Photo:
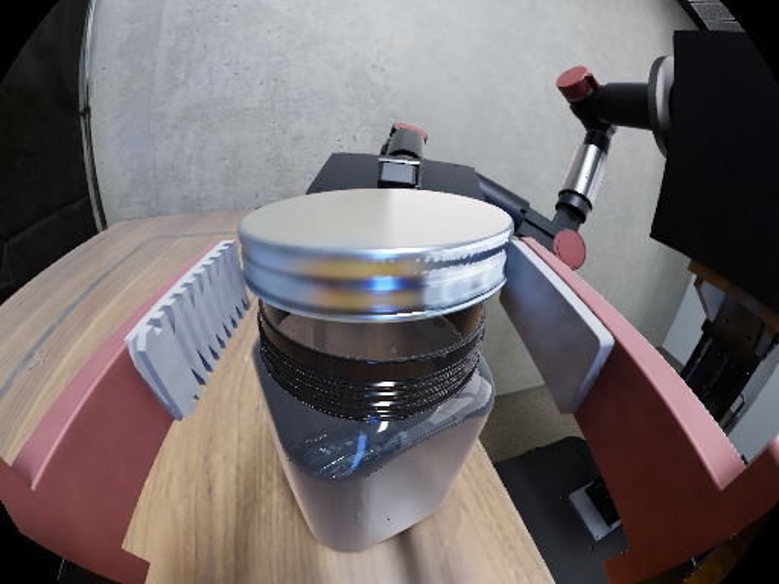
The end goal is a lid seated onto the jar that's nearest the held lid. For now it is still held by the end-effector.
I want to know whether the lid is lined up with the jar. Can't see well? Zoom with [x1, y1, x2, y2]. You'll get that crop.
[150, 30, 620, 500]
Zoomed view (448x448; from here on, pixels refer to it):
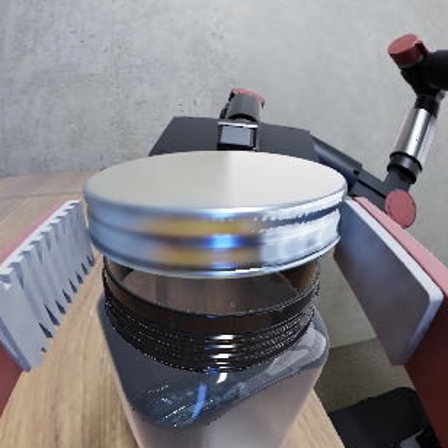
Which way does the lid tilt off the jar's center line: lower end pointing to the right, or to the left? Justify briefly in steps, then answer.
Lower end at (215, 213)
10 mm back along its center line: (215, 184)
If it were straight, that would be at (218, 184)
The difference has a component of 2.6 px to the left
At about 3.12 px/mm, that's 2.6 / 3.12 = 0.8 mm
Its top leans asin(0.8 / 10) = 5° that way, so its lower end points to the right
Answer: Right
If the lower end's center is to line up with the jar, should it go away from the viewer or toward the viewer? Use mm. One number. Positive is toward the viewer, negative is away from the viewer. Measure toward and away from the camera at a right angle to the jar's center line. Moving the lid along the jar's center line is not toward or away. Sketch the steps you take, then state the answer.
Lower end at (215, 213), jar at (213, 245)
Gap along the axis ≈ 11.8 mm
Pushed straight on, it lands at (213, 245)
Its miss has a component of 0.2 px toward the viewer
Scale that way ≈ 1.28 px/mm
Offset = 0.2 / 1.28 = 0.2 mm
Answer: -0.2
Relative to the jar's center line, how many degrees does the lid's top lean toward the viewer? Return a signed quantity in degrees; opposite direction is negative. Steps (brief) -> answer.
If it were straight, the lid would be seen about 70° from end-on
It's seen about 70° from end-on
Its top leans 70 - 70 = 0°
Answer: 0
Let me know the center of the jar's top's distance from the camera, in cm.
10.2 cm
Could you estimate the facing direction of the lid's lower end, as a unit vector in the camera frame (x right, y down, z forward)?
[0.00, 0.89, 0.46]
